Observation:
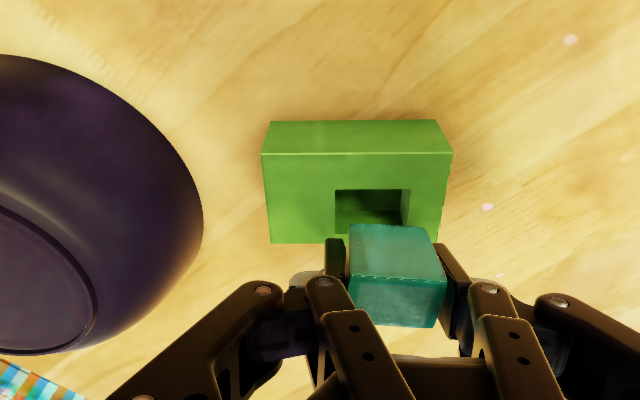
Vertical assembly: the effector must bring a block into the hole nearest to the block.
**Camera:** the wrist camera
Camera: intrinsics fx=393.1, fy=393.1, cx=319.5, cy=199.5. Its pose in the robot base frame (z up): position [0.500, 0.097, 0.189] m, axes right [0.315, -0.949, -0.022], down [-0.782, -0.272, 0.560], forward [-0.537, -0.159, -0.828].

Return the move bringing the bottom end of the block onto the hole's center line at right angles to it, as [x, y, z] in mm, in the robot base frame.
[0.4, 3.5, 0.0]
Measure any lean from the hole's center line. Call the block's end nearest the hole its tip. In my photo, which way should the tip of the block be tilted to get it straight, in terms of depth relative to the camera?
Toward the camera
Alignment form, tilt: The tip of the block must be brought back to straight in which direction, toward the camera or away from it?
The tip must be brought back 4° toward the camera.
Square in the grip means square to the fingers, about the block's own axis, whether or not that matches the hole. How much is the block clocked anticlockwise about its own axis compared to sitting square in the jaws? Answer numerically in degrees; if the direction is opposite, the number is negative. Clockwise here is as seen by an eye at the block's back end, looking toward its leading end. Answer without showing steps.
-2
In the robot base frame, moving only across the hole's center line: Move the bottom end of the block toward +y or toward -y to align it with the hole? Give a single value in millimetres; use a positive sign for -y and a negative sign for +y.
-3
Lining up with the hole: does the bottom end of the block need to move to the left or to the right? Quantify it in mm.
3 mm left
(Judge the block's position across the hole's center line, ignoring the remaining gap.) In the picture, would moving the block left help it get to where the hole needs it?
Yes
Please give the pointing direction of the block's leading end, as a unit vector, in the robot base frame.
[-0.07, -0.03, -1.00]
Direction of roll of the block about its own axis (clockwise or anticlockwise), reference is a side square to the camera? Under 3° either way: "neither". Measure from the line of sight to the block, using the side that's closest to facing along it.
clockwise
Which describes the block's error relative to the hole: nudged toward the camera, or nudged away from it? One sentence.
It's nudged away from the camera.
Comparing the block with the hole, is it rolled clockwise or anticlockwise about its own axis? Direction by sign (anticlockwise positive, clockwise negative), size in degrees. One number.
-5
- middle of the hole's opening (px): x=371, y=212
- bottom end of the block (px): x=383, y=247
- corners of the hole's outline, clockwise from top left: x=334, y=189, x=411, y=188, x=405, y=234, x=334, y=234
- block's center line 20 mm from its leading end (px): x=388, y=279
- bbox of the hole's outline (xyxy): [334, 188, 411, 234]
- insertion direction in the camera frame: [0.02, -0.56, 0.83]
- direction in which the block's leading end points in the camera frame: [0.03, -0.50, 0.87]
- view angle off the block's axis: 37°
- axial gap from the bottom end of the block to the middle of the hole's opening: 24 mm
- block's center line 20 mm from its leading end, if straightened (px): x=389, y=282
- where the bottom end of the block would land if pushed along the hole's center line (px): x=377, y=215
